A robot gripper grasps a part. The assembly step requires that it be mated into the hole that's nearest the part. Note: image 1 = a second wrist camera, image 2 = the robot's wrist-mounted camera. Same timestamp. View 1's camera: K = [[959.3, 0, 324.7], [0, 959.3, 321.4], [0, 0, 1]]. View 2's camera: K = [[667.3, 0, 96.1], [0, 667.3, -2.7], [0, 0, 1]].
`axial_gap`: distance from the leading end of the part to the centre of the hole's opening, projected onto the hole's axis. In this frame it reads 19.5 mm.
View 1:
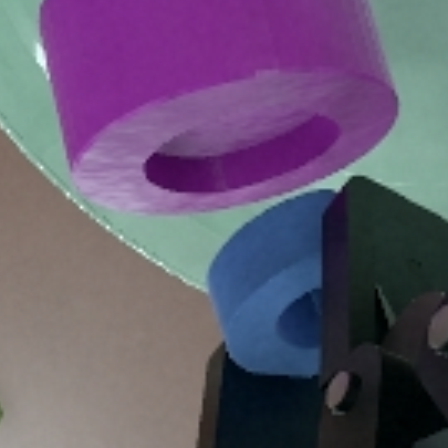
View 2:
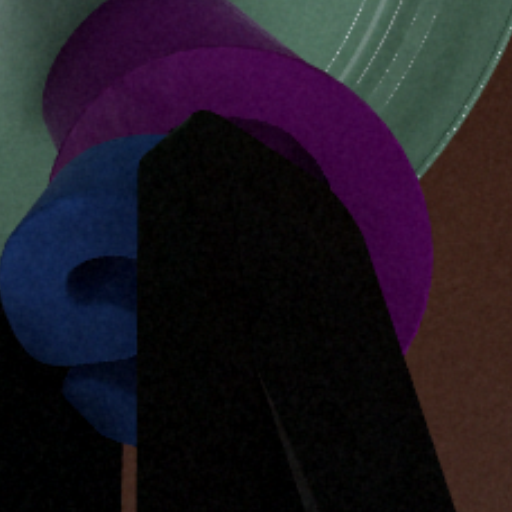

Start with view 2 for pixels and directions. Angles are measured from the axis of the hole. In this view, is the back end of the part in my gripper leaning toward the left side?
Yes
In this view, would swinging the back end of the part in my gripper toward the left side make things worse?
Yes
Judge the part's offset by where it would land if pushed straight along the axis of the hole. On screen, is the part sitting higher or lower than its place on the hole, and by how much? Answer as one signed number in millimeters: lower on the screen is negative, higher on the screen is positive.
+2.2 mm
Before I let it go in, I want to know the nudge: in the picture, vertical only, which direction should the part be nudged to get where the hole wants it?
Down
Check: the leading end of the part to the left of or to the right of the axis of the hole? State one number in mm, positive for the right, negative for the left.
-4.7
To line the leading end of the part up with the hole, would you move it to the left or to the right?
Right
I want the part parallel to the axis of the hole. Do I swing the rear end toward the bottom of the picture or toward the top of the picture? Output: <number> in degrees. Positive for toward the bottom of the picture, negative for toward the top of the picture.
-21.8
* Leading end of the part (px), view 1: (298, 261)
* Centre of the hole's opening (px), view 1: (240, 153)
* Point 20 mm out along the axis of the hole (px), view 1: (269, 268)
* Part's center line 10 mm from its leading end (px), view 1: (318, 308)
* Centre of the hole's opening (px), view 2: (224, 235)
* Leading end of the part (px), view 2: (173, 256)
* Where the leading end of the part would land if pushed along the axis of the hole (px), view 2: (191, 217)
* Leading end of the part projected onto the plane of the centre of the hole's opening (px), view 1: (269, 150)
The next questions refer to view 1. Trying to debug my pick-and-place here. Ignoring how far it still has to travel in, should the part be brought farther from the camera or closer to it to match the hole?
Closer
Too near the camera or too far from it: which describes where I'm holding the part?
Too far from it.
